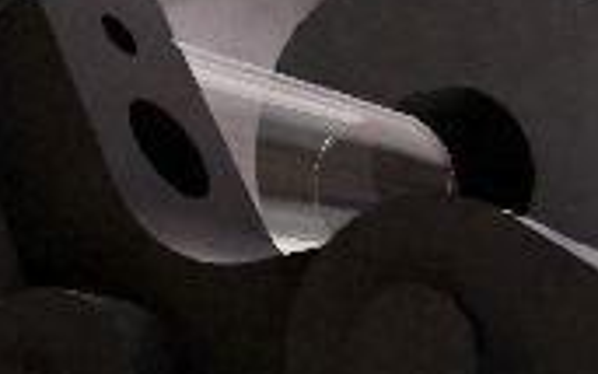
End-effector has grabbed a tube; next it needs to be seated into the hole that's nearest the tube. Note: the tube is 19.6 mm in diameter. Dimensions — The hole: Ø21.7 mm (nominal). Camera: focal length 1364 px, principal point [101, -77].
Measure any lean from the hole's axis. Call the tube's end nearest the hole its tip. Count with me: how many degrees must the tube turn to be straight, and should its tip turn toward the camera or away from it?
2.3 degrees, toward the camera.
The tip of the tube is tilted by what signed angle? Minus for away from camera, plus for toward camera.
-2.3°
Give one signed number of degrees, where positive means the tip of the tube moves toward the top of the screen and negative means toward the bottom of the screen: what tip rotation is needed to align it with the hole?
7.8
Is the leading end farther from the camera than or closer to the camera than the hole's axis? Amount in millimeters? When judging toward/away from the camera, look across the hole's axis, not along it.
farther, 5.6 mm
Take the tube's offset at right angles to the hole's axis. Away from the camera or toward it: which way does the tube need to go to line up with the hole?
toward
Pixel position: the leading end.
[381, 189]
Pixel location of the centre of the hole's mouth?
[449, 169]
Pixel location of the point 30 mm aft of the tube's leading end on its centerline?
[262, 165]
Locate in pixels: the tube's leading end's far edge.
[310, 197]
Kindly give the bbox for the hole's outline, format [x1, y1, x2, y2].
[371, 83, 533, 257]
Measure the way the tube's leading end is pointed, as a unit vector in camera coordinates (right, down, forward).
[0.58, 0.24, 0.78]
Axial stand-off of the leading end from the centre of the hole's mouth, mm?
8.5 mm
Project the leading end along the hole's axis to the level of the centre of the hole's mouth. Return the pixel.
[410, 186]
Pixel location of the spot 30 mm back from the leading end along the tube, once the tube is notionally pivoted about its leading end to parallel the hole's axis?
[256, 204]
